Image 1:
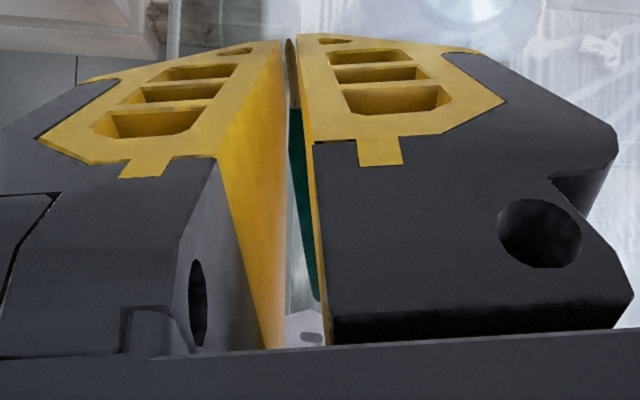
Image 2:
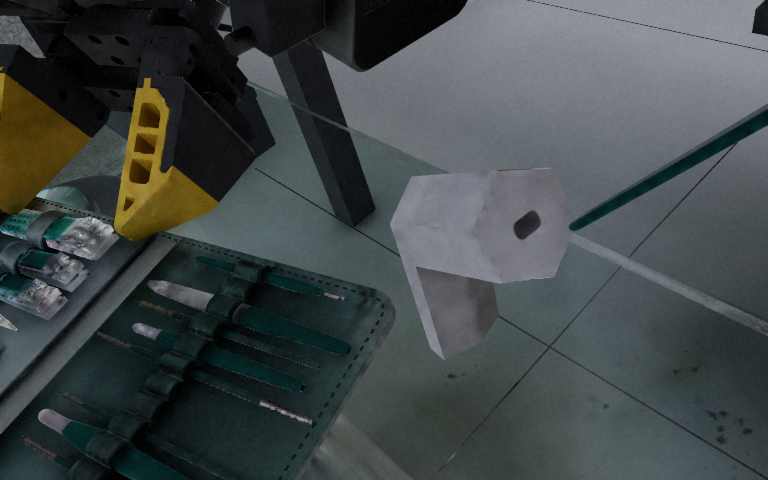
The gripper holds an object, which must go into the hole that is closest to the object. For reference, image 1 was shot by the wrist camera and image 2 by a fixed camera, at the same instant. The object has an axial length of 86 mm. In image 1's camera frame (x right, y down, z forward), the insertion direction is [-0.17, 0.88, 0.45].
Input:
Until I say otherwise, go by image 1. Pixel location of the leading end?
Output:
[318, 299]
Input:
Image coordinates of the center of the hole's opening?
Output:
[311, 337]
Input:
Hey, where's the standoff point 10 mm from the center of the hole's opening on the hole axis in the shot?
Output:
[316, 312]
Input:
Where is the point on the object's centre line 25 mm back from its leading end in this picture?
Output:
[312, 247]
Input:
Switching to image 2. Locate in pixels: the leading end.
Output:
[571, 227]
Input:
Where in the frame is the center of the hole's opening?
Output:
[527, 225]
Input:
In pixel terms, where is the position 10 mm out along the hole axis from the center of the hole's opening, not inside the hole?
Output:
[556, 226]
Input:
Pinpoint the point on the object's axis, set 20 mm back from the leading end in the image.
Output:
[645, 184]
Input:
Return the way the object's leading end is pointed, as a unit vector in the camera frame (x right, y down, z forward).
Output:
[-0.39, 0.35, 0.85]
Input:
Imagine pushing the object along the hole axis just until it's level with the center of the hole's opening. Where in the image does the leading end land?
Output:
[527, 224]
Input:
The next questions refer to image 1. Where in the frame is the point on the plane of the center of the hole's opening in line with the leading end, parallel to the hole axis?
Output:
[311, 337]
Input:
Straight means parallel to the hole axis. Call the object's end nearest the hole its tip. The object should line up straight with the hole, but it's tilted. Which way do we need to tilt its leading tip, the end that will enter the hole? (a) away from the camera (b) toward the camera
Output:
b
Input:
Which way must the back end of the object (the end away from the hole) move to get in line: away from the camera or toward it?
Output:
Away from the camera
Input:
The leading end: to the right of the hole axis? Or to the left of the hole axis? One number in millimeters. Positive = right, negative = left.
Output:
-0.2
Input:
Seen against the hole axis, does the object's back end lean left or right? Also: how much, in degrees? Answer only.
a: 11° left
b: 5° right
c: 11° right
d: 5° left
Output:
a
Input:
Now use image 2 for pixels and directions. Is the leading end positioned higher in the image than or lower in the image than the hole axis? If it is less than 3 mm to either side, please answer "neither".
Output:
neither
